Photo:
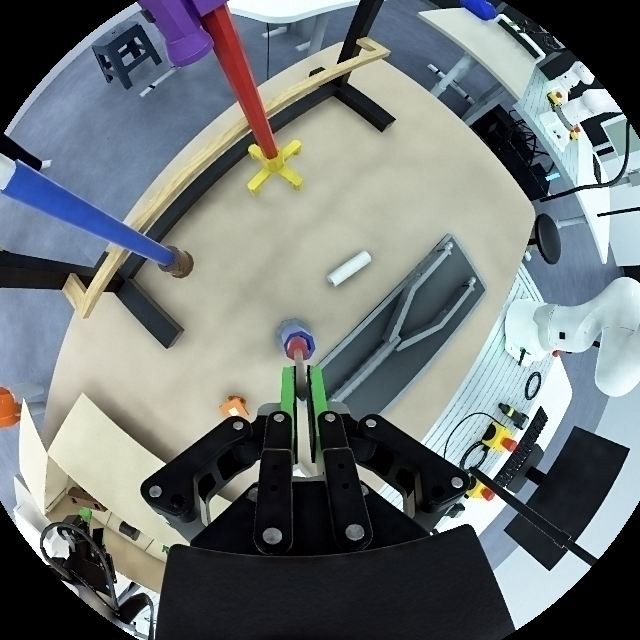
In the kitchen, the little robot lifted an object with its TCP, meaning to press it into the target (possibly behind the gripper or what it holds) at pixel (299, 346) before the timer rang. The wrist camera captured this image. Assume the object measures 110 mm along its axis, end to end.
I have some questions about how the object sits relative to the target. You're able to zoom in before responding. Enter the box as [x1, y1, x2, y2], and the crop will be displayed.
[230, 300, 330, 400]
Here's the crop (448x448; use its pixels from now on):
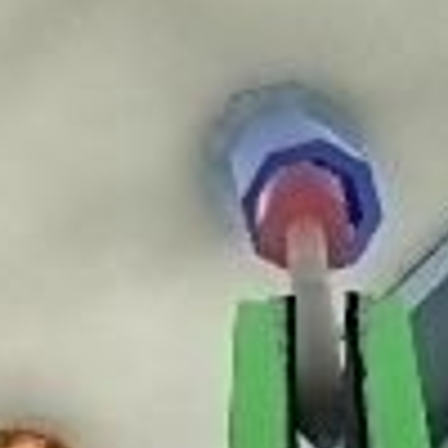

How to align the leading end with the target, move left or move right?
right

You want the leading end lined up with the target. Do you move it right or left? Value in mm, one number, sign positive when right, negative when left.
2.7

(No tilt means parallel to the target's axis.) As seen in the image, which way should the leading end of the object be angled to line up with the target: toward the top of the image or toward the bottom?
bottom

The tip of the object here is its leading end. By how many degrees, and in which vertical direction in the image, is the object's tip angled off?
7° up

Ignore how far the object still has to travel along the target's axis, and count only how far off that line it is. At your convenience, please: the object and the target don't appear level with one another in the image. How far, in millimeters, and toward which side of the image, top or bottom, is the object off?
Toward the top, 2.5 mm

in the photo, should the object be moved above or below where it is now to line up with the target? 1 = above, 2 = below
2

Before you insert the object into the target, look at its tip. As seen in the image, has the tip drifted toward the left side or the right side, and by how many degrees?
The right side, 4 degrees

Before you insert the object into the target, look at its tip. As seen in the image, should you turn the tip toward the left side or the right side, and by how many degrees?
The left side, 4 degrees

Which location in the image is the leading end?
[303, 203]

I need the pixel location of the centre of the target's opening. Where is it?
[312, 209]

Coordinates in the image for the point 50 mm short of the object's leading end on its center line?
[309, 282]

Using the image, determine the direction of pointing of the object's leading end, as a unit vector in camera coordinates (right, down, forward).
[-0.11, -0.18, 0.98]

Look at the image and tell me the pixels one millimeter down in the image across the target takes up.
4.4

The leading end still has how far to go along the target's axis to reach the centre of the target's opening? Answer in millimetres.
Can't tell exactly from nearly end-on: roughly 0 to 11 mm. A side view would help.

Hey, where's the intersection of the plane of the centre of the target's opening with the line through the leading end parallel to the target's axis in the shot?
[300, 199]
